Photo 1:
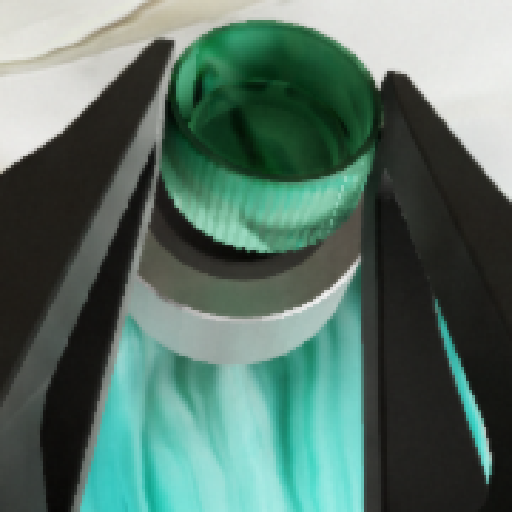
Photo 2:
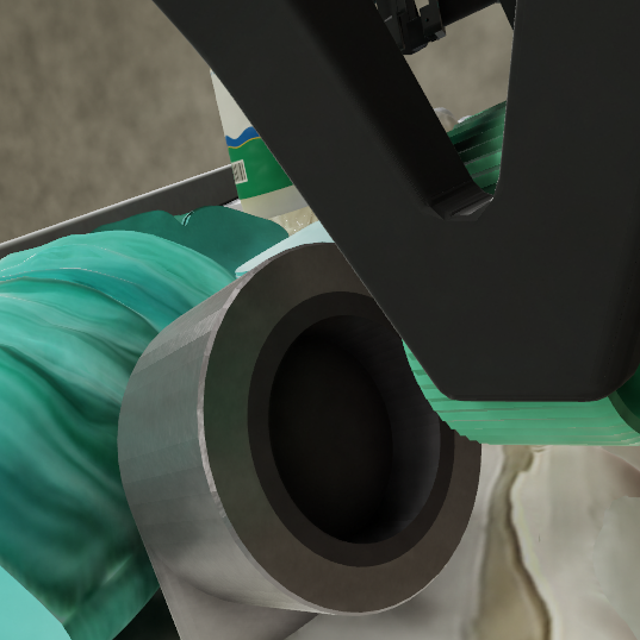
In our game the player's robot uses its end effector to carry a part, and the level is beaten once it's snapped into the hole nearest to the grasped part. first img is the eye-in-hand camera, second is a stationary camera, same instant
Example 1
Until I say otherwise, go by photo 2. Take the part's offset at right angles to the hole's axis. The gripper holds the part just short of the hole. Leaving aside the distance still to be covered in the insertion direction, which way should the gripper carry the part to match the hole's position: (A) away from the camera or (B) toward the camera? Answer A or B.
A

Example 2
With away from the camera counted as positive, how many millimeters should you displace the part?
4.7 mm

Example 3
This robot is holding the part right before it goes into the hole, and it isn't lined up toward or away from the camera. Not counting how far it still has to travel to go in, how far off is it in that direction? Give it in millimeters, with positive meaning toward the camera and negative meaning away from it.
+4.7 mm

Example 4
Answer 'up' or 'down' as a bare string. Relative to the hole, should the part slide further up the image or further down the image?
down

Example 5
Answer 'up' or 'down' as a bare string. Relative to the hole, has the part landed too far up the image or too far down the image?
up

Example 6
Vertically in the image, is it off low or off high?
High

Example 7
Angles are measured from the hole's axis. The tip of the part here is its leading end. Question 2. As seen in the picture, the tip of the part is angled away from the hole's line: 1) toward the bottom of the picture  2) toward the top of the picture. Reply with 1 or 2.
2

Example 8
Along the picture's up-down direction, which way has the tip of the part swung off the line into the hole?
Upward

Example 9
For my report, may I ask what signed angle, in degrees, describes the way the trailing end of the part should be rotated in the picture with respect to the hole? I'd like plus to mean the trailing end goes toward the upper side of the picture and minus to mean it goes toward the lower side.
+9°
